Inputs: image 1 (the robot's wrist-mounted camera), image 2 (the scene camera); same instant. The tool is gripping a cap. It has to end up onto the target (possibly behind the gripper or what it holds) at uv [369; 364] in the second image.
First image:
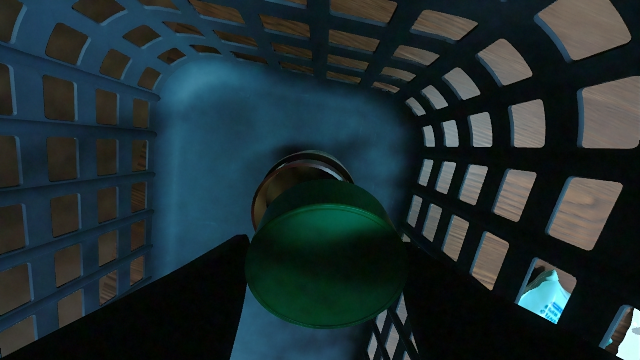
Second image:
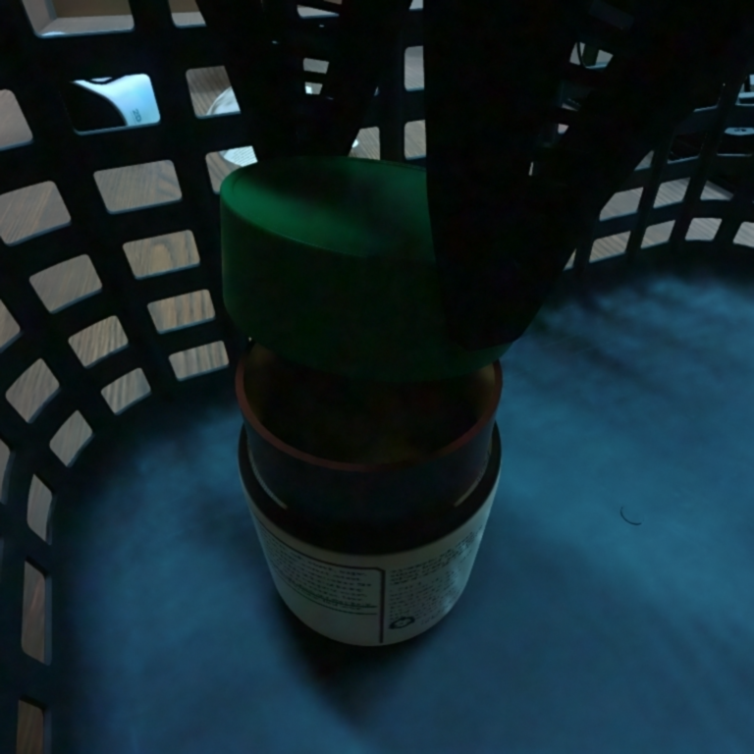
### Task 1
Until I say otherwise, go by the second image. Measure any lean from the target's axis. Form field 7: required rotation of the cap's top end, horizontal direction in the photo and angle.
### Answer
Left, 7°

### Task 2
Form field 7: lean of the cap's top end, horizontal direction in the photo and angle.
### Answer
Right, 7°

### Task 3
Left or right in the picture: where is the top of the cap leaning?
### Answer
Right

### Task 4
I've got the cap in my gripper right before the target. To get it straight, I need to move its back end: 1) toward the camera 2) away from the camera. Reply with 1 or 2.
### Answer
1

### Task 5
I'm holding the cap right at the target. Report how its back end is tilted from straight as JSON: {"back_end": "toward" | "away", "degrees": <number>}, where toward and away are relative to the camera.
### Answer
{"back_end": "away", "degrees": 7}

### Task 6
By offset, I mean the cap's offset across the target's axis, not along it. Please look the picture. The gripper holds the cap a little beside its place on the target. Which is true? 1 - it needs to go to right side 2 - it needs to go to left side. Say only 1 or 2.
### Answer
2

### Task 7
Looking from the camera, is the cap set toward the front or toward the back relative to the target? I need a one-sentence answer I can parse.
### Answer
It is set toward the back.

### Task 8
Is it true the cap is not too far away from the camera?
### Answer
No
